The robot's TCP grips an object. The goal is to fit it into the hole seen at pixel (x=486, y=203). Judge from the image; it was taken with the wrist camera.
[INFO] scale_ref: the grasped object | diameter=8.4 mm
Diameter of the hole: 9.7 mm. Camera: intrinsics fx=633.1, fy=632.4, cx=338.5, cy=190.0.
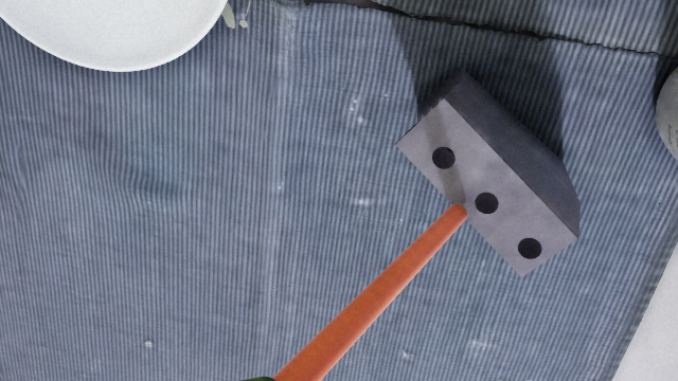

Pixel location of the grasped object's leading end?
(458, 212)
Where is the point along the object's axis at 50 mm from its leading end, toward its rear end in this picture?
(420, 251)
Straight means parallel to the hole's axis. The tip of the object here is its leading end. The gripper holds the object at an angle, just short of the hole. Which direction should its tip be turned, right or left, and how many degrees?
Left, 6.0 degrees
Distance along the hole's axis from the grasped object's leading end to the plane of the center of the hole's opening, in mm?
3.2 mm
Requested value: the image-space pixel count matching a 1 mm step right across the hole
2.4
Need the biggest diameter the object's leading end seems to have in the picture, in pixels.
20 px
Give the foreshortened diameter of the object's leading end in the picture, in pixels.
18 px
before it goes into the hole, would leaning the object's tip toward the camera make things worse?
no
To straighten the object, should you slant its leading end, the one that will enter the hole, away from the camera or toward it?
toward
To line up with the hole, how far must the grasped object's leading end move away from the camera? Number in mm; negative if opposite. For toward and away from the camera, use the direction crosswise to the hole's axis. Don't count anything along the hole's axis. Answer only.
-7.8
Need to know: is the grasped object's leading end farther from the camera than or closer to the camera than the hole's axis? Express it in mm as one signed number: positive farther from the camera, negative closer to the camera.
7.8
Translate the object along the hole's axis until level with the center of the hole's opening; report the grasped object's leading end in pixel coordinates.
(459, 209)
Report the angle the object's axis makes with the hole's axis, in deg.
6.5 degrees
